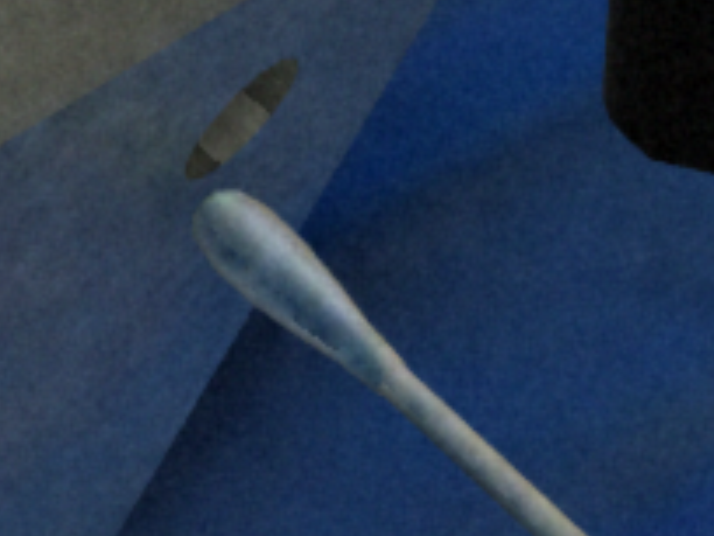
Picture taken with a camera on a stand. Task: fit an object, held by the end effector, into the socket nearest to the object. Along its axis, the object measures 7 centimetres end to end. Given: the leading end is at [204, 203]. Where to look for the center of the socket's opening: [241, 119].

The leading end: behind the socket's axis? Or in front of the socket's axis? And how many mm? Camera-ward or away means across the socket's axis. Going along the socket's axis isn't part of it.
2 mm behind
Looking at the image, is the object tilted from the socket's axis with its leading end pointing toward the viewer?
no
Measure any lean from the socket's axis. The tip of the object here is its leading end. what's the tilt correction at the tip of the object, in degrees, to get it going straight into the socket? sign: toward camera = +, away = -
+7°
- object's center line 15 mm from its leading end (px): [392, 378]
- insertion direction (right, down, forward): [-0.72, -0.67, 0.19]
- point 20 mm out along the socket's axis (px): [502, 361]
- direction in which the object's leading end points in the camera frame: [-0.70, -0.64, 0.31]
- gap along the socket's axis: 1 mm
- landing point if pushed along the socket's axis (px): [188, 188]
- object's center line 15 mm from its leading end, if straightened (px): [398, 385]
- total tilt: 7°
